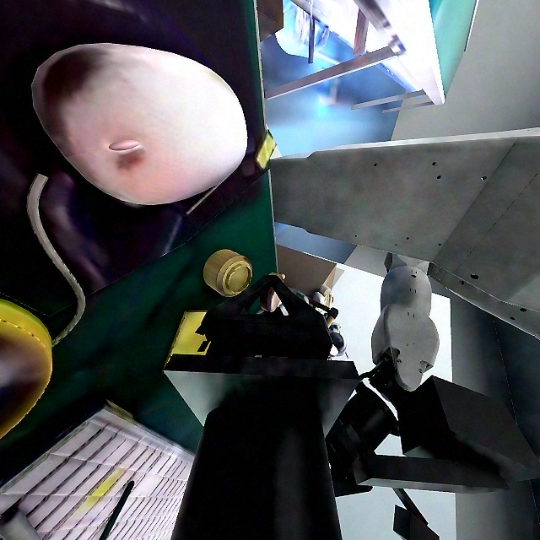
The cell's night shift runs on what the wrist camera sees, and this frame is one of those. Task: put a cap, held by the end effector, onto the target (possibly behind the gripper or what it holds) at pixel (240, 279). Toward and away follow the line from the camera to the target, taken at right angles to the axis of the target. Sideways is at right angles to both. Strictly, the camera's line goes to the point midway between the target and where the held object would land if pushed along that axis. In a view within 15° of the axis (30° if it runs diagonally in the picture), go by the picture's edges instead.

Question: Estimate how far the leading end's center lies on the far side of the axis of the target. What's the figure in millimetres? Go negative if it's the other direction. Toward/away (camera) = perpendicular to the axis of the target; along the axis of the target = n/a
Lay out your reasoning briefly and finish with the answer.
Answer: Leading end at x=269, y=291, target at x=240, y=279
Gap along the axis ≈ 30.7 mm
Pushed straight on, it lands at x=249, y=280
Its miss has a component of 7.5 px further from the camera
Scale that way ≈ 0.56 px/mm
Offset = 7.5 / 0.56 = 13.4 mm
=> 13.4
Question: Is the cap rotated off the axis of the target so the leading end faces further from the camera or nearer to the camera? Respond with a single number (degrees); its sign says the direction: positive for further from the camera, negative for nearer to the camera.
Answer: -6
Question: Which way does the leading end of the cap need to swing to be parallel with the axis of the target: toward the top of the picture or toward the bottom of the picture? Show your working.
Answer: Leading end at x=269, y=291
10 mm back along its center line: x=277, y=293
If it were straight, that would be at x=276, y=295
The difference has a component of 2.1 px toward the top of the picture
At about 0.97 px/mm, that's 2.1 / 0.97 = 2.2 mm
Its back end leans asin(2.2 / 10) = 13° that way, so its leading end points toward the bottom of the picture
=> Up
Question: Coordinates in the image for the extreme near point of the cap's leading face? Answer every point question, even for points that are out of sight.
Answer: x=262, y=286
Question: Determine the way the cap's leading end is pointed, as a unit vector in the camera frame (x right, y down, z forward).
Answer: [-0.89, -0.18, 0.42]
